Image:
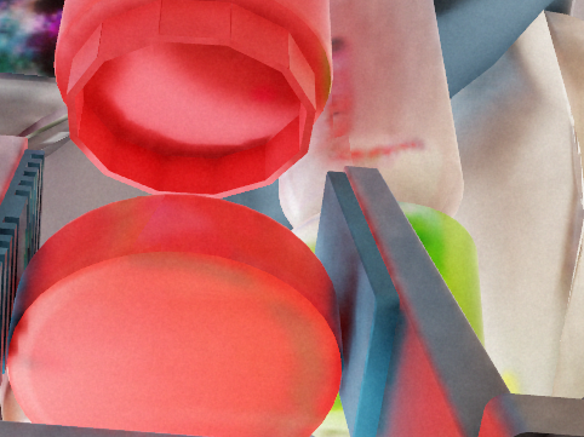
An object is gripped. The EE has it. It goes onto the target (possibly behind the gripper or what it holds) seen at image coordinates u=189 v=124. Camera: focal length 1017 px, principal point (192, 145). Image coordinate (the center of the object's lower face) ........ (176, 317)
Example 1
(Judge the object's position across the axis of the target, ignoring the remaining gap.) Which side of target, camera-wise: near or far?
Far.
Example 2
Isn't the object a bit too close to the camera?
No
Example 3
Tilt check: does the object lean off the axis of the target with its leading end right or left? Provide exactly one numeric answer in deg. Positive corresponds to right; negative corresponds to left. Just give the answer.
-1
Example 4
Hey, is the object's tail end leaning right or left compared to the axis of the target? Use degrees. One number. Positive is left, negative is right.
-1
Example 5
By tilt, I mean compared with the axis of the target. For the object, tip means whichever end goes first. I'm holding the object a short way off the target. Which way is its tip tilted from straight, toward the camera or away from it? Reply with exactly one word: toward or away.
away
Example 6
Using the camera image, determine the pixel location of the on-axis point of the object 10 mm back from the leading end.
(174, 368)
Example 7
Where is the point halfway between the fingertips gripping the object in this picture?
(180, 215)
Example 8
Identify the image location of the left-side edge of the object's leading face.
(15, 308)
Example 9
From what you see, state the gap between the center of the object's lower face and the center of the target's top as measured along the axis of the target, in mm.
33.3 mm
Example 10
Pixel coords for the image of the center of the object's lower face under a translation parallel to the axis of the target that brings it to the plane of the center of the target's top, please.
(188, 143)
